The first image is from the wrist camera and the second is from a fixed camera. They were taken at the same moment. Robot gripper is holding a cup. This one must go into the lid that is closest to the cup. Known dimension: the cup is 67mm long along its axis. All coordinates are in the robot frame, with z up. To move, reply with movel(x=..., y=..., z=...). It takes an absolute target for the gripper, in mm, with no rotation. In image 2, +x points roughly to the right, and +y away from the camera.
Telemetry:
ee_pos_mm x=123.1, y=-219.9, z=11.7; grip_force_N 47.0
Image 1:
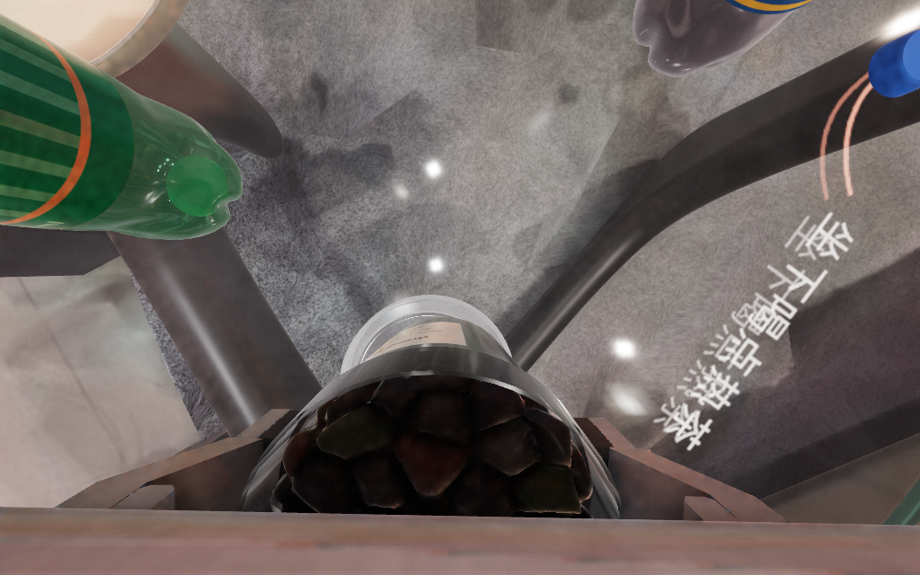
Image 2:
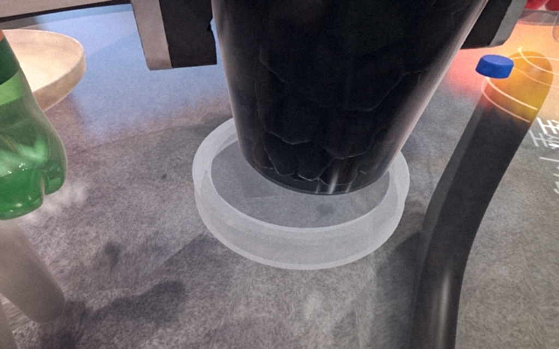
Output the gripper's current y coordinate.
-219.9
